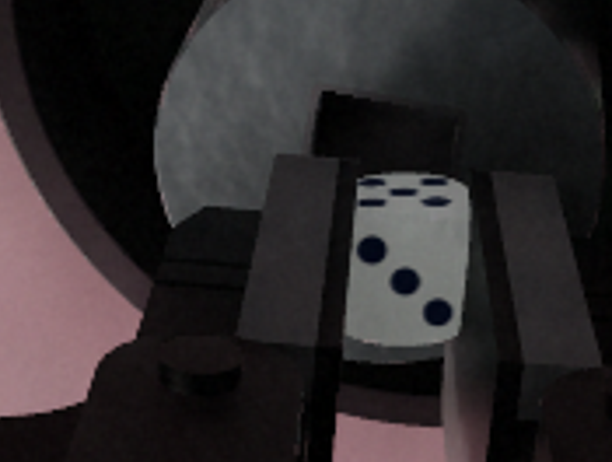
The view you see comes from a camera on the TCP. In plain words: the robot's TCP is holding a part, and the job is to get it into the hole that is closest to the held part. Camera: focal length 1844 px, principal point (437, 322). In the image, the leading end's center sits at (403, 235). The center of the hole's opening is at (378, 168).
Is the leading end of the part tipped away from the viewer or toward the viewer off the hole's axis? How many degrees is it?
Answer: away, 7°
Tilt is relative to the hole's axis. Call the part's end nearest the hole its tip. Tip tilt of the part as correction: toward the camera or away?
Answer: As correction, the tip should be tilted 7° toward the camera.
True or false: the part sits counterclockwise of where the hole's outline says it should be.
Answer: True.
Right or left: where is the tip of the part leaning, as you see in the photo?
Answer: left
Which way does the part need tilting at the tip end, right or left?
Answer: Right
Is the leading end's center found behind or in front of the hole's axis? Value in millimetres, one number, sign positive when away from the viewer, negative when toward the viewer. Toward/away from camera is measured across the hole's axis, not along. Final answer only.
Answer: 5
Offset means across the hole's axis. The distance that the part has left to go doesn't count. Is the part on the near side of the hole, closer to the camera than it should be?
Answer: No
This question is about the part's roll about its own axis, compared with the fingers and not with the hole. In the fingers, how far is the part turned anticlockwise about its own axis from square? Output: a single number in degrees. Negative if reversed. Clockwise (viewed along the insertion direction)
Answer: 6
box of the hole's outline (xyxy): [298, 89, 461, 243]
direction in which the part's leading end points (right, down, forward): [-0.03, -0.37, 0.93]
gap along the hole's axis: 2 mm
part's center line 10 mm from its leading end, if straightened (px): (394, 290)
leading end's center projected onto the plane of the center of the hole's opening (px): (405, 223)
